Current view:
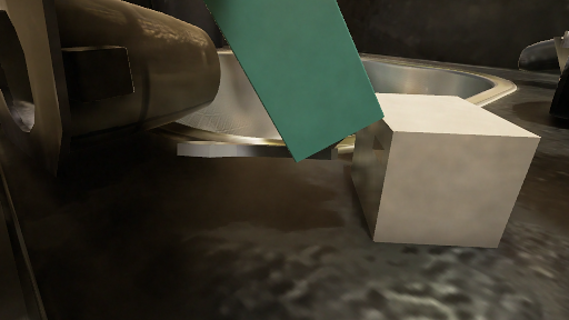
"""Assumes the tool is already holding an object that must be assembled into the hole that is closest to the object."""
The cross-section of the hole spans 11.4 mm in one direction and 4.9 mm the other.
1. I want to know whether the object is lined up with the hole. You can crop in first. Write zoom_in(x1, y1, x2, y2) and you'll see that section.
zoom_in(200, 10, 420, 230)
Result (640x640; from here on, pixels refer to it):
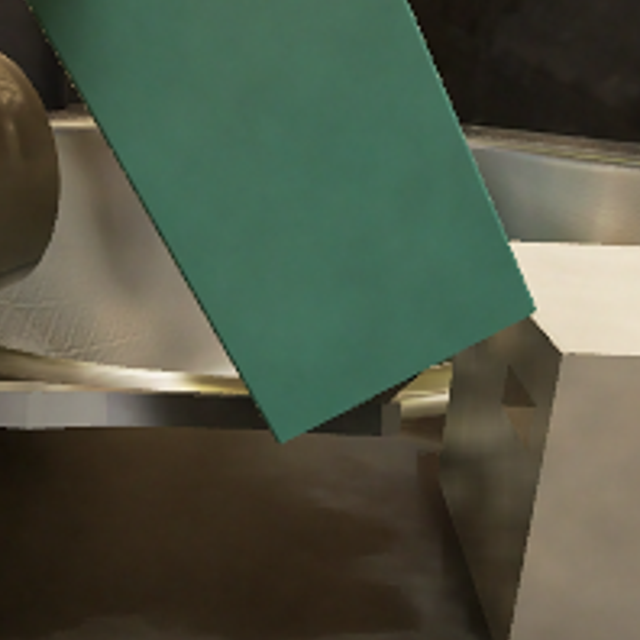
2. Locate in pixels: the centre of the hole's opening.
[517, 404]
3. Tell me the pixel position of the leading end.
[398, 417]
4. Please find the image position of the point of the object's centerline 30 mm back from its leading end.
[86, 404]
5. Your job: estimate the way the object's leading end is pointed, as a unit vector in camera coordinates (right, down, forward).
[1.00, 0.04, -0.02]
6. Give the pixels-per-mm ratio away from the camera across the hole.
2.7
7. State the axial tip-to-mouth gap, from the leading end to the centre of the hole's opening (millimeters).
12.7 mm
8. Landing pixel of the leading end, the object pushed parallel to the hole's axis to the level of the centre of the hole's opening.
[532, 422]
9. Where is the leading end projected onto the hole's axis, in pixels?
[391, 399]
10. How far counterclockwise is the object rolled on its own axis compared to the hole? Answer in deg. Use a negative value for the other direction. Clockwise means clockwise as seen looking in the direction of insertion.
19.2
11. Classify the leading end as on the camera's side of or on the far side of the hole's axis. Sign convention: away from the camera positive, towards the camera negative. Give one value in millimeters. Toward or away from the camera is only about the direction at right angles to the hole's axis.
-5.6
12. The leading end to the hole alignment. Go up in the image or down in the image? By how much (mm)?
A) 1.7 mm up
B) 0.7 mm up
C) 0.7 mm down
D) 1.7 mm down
A
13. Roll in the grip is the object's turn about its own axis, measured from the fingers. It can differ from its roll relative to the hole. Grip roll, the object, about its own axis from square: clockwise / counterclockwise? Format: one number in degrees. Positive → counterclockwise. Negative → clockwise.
12.7
